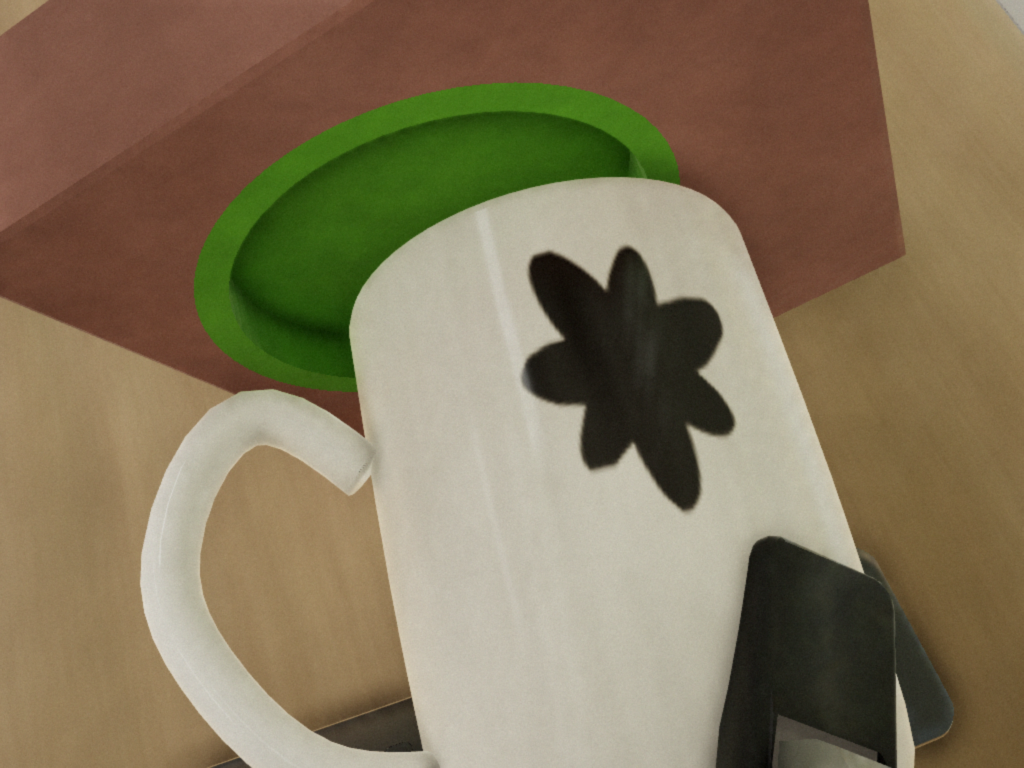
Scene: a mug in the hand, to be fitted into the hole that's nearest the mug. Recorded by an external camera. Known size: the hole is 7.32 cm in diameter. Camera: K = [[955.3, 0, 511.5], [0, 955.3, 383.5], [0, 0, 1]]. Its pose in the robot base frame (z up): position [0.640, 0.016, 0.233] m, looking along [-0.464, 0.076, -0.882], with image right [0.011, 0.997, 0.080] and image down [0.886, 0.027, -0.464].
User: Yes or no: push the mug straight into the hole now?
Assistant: No. Swing the mug's back end 5° right, pivoting on its leading end. Shift the mug 14.4 mm left and 11.3 mm towards the camera. Then slide it straight in.

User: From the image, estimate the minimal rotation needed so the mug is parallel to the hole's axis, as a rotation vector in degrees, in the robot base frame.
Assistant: [1, -2, 5]

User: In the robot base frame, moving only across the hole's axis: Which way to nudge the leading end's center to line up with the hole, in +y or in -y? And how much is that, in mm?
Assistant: -y, 16.0 mm

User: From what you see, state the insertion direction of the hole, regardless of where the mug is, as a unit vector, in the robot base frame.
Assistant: [-0.96, -0.28, 0.00]

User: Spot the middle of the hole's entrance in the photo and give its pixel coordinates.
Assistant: [448, 267]

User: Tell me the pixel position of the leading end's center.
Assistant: [546, 299]

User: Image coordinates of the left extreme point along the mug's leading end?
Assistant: [357, 349]

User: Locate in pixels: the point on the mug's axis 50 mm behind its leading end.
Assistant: [617, 568]

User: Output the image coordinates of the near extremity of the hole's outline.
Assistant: [390, 132]

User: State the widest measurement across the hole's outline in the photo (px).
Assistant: 435 px

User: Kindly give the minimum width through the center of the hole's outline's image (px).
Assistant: 243 px

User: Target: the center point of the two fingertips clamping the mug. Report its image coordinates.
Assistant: [673, 595]

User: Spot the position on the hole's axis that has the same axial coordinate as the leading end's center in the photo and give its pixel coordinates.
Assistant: [457, 295]

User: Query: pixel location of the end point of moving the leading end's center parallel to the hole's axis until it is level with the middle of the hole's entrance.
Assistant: [536, 273]
